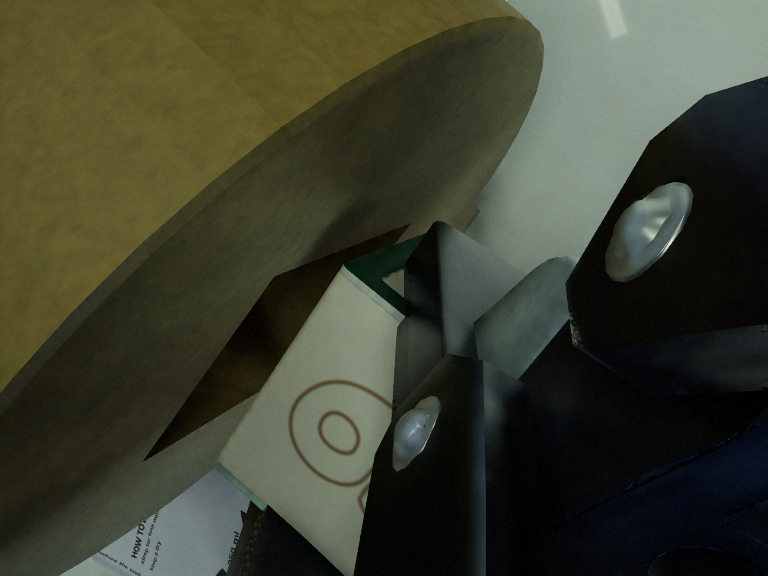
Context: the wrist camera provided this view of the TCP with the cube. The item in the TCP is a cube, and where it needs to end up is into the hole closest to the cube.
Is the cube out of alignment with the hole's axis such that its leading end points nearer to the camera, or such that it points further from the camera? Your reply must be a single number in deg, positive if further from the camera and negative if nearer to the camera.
1

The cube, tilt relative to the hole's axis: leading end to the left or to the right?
Left

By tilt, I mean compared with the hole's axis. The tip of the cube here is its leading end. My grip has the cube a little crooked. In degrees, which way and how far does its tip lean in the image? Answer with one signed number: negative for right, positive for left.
6°

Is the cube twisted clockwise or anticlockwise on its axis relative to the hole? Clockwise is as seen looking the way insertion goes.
Clockwise

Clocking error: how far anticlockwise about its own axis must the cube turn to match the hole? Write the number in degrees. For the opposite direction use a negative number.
7

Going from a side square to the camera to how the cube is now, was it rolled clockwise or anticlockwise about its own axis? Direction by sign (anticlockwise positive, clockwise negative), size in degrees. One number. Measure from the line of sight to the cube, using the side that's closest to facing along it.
27

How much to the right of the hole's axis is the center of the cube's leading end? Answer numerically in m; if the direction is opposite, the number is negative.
0.004

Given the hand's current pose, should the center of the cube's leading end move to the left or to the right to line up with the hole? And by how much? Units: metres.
Left, 0.004 m

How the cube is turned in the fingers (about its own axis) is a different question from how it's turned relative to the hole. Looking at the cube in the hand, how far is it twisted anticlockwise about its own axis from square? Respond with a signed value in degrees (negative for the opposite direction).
-1

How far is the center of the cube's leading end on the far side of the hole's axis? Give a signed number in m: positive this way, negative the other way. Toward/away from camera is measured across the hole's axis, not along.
-0.003

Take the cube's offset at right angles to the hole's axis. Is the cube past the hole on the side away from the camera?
No

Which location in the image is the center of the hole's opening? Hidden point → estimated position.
(285, 334)

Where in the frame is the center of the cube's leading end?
(329, 337)

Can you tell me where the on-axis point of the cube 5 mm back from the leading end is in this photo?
(359, 361)

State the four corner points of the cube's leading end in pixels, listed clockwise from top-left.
(341, 263), (429, 230), (321, 385), (209, 464)

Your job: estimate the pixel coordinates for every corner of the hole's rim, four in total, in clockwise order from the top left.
(274, 276), (411, 222), (292, 371), (141, 463)

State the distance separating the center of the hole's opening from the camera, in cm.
9.8 cm

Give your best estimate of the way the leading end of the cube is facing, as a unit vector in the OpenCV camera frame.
[-0.77, -0.62, 0.18]

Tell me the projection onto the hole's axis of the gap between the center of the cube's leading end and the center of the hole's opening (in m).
0.005 m

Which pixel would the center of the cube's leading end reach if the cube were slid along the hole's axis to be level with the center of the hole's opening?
(303, 310)

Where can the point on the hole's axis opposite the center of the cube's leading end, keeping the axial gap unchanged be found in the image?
(310, 360)
